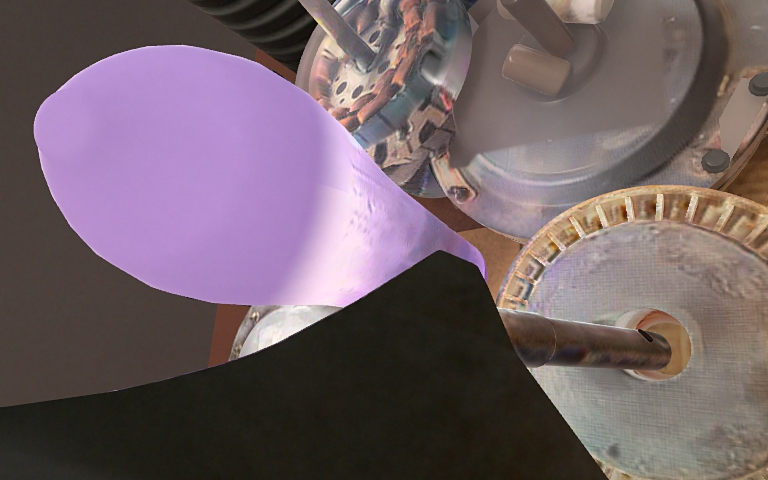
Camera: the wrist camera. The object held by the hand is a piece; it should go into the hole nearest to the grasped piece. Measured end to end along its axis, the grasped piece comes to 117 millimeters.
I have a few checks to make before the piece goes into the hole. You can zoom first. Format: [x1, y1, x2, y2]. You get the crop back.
[550, 270, 750, 470]
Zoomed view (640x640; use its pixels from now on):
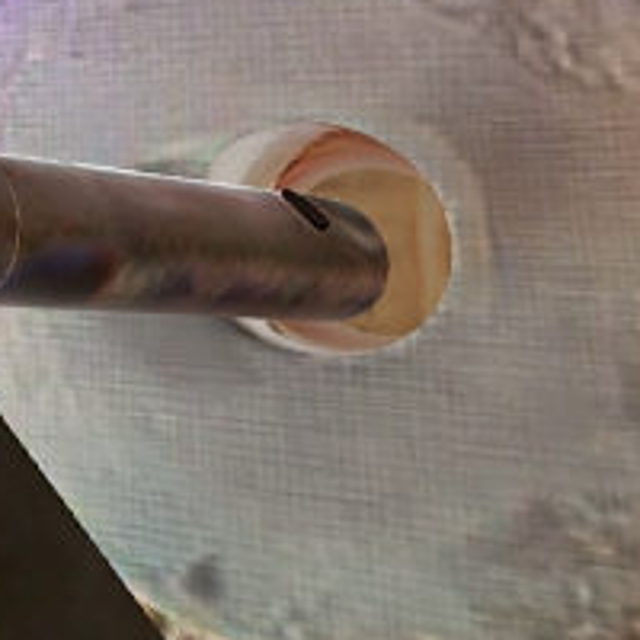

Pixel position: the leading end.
(325, 259)

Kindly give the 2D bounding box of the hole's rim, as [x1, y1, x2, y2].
[188, 120, 452, 356]

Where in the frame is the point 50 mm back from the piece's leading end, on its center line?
(68, 234)

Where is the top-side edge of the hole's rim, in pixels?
(297, 120)

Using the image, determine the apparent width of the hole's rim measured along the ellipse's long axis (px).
271 px

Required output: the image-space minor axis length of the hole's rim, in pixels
230 px

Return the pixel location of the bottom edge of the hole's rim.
(331, 357)

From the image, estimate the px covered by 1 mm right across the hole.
9.6

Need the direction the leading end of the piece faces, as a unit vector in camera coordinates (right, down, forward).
[0.82, 0.18, 0.55]

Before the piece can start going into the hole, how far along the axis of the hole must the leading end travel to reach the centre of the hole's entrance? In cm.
Unclear when looking along the axis: about 0.1 to 2.3 cm. A look from the side would settle it.

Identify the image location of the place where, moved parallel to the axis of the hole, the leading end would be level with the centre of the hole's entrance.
(330, 259)

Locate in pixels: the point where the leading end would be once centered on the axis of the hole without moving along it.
(308, 235)

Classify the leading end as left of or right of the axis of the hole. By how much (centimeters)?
Right, 0.1 cm

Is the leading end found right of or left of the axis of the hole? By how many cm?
Right, 0.1 cm

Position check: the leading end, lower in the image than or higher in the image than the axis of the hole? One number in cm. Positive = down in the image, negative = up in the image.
0.3

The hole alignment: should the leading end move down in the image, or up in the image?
Up

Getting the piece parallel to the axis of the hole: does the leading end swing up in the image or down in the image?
Up

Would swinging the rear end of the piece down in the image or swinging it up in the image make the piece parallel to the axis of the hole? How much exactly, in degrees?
Down, 2°
